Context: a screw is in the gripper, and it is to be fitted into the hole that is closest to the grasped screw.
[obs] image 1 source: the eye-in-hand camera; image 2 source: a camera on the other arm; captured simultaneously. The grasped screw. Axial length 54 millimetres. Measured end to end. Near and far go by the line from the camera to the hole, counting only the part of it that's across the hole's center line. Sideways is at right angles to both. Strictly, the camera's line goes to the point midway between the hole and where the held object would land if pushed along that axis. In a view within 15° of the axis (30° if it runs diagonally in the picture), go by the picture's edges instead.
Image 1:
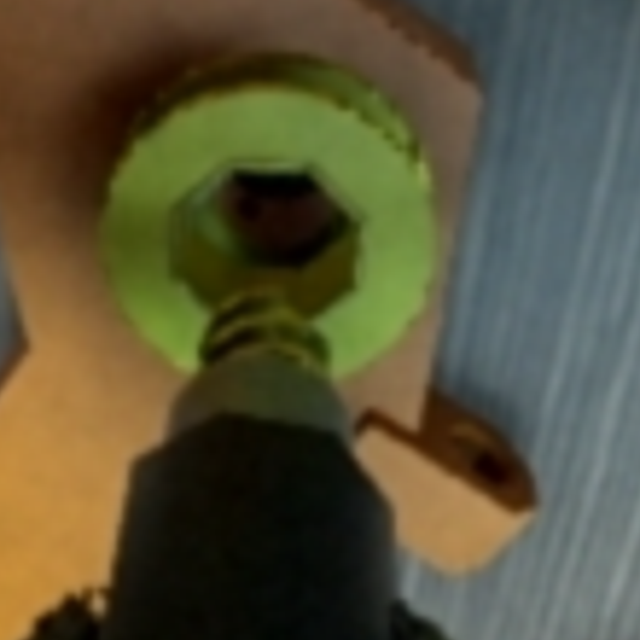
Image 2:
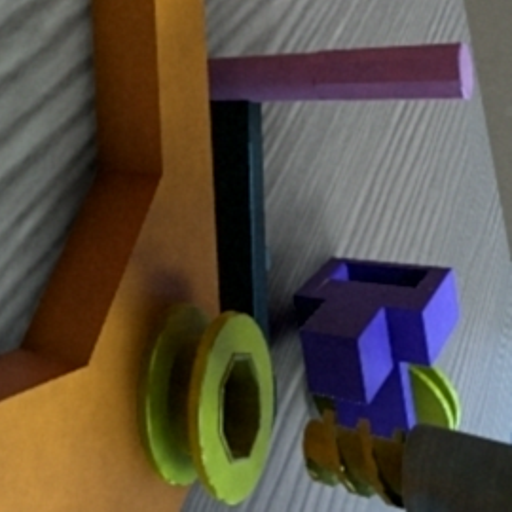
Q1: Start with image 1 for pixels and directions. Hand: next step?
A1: Move the screw 0.0031 m toward the viewer. Then push it straight in.

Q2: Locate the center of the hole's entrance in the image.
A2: (267, 250)

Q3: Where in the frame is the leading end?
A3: (266, 337)

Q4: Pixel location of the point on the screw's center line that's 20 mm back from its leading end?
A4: (257, 464)

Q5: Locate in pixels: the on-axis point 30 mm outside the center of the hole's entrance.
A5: (250, 418)

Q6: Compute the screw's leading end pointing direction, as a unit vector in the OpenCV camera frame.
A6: [0.03, -0.54, 0.84]

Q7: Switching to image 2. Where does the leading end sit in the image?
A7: (309, 441)

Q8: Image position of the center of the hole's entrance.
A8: (242, 406)

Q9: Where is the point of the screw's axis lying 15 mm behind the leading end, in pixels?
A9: (417, 473)

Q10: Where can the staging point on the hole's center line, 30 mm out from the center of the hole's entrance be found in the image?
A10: (447, 460)

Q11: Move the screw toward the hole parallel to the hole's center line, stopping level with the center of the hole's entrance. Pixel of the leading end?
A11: (237, 422)

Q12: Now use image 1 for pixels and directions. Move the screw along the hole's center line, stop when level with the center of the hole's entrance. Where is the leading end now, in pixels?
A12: (271, 278)
